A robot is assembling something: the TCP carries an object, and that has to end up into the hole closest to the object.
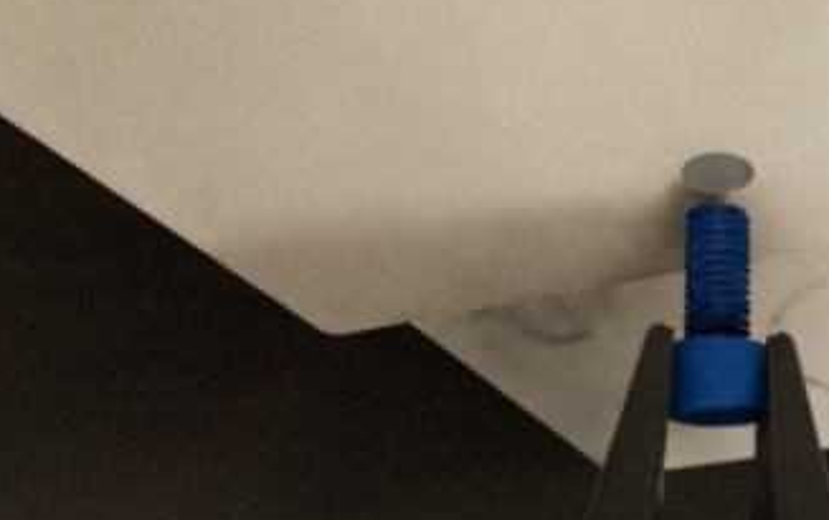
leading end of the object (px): (718, 215)
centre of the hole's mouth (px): (717, 174)
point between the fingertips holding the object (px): (722, 357)
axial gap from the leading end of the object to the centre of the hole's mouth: 6 mm
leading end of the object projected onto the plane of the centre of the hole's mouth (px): (718, 172)
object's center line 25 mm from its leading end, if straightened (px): (717, 403)

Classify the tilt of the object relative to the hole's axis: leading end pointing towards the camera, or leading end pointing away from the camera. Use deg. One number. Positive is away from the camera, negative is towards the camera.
-10

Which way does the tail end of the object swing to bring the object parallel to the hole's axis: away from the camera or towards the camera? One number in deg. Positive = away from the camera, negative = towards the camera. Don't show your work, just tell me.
-10

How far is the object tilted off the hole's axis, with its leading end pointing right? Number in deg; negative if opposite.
0
